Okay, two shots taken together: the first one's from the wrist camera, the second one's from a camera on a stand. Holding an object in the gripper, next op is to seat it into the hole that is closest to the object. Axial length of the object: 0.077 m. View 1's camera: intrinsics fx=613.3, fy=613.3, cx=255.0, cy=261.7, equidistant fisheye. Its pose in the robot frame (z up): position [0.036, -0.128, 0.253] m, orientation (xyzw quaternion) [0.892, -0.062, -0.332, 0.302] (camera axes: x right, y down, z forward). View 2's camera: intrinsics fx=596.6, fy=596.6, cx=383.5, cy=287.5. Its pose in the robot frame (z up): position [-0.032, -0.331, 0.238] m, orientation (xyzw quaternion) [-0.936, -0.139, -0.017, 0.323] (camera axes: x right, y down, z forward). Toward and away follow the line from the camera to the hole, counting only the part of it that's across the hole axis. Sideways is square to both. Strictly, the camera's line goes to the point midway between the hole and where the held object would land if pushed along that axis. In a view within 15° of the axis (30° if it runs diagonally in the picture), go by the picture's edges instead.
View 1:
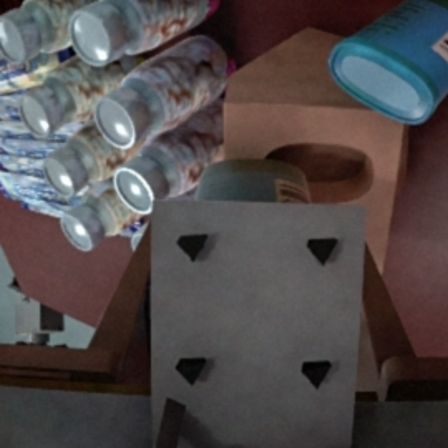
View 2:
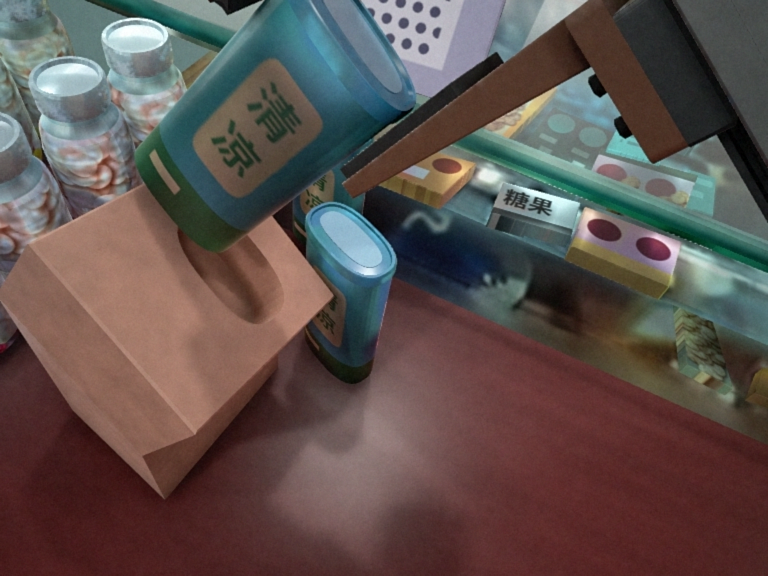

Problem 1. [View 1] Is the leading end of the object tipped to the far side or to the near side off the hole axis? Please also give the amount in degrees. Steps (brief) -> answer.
Leading end at x=252, y=186
10 mm back along its center line: x=252, y=195
If it were straight, that would be at x=252, y=198
The difference has a component of 2.4 px to the near side
At about 2.58 px/mm, that's 2.4 / 2.58 = 0.9 mm
Its rear end leans asin(0.9 / 10) = 5° that way, so its leading end points to the far side
Final answer: far side, 5 deg
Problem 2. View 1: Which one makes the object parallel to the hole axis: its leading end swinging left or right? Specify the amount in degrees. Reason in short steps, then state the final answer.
Leading end at x=252, y=186
10 mm back along its center line: x=252, y=195
If it were straight, that would be at x=252, y=198
The difference has a component of 0.7 px right
At about 2.86 px/mm, that's 0.7 / 2.86 = 0.2 mm
Its rear end leans asin(0.2 / 10) = 1° that way, so its leading end points left
Final answer: right, 1 deg
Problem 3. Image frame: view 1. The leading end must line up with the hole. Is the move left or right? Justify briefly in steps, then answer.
Leading end at x=252, y=186, hole at x=318, y=174
Gap along the axis ≈ 7.5 mm
Pushed straight in, it lands at x=253, y=177
Its miss has a component of 65.1 px left
Scale that way ≈ 2.67 px/mm
Offset = 65.1 / 2.67 = 24.4 mm
Final answer: right
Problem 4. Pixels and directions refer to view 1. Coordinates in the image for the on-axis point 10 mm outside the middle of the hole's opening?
x=320, y=185
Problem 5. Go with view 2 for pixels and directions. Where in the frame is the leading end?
x=188, y=196
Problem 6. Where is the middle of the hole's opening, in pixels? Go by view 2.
x=233, y=265
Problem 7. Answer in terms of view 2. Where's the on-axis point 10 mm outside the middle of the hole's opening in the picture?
x=248, y=253
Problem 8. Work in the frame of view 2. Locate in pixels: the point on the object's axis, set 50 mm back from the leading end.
x=287, y=102
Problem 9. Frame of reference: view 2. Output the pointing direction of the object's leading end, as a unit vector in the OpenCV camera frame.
[-0.70, 0.38, 0.61]
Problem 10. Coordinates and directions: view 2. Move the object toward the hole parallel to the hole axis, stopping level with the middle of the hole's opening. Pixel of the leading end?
x=177, y=207
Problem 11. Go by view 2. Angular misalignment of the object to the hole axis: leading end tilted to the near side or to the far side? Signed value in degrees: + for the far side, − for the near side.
-5
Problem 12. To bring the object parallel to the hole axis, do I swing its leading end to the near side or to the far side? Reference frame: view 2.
far side
